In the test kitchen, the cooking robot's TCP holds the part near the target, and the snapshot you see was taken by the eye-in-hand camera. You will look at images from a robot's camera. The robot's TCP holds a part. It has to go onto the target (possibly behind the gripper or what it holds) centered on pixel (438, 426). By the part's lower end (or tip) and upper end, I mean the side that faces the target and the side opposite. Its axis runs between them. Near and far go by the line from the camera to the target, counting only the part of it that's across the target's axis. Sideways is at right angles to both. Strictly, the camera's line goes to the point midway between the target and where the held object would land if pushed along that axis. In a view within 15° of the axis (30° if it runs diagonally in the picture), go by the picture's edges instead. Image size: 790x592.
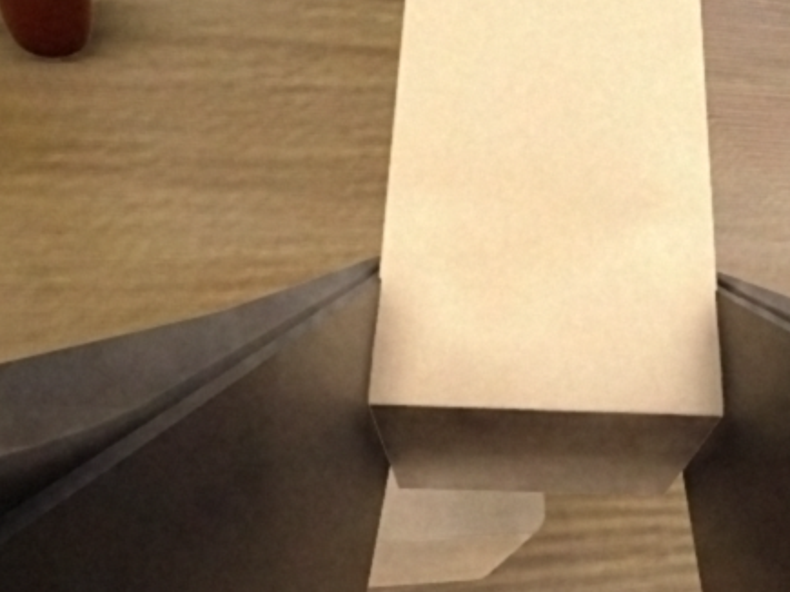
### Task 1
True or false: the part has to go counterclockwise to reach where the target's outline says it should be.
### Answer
True.
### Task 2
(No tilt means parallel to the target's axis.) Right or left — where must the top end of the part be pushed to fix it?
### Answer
It must be pushed to the right.
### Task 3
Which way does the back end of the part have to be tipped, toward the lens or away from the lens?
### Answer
Away from the lens
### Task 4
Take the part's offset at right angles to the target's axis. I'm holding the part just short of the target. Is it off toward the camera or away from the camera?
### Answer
It's off away from the camera.
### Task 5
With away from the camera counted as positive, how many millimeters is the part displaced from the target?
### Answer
16 mm
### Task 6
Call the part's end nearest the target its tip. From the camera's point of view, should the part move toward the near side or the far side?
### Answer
Toward the near side.
